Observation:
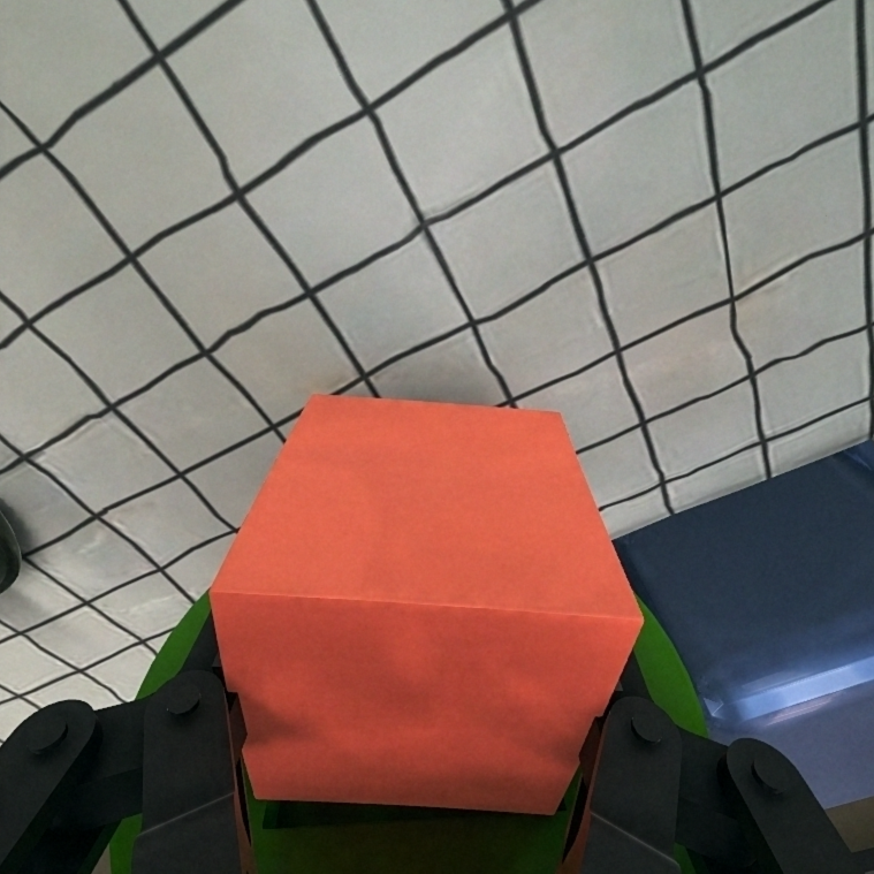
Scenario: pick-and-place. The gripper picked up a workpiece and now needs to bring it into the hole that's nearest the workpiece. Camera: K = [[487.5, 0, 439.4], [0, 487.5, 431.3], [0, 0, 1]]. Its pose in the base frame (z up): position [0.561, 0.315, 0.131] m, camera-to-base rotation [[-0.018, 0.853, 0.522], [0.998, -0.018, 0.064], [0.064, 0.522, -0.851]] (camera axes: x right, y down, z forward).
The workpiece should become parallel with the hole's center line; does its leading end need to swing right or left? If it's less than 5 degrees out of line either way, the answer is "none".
none
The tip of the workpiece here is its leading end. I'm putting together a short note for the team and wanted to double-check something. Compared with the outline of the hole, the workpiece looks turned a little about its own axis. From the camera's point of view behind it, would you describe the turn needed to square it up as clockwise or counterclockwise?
Counterclockwise
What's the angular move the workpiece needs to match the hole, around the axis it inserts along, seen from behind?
4 degrees counterclockwise
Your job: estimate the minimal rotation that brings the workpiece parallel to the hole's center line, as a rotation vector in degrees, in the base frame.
[0, 0, 3]
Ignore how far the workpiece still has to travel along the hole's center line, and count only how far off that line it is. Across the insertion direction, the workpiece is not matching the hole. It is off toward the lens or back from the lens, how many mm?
Toward the lens, 0.8 mm.
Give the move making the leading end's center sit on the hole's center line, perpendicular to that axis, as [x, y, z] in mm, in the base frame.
[0.0, 1.4, -0.8]
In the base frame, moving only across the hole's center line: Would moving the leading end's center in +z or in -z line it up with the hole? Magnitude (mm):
-z, 0.8 mm
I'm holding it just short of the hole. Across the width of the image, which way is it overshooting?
To the left.
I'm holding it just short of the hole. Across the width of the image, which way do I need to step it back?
To the right.
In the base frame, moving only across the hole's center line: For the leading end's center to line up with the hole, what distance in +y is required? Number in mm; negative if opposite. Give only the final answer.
+1.4
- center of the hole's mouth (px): (420, 668)
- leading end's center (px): (415, 666)
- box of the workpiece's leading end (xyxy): [254, 567, 555, 817]
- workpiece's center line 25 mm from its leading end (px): (420, 608)
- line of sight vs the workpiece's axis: 33 degrees
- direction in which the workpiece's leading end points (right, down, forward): [-0.07, 0.86, 0.51]
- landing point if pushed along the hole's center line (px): (415, 670)
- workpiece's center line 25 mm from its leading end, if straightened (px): (414, 609)
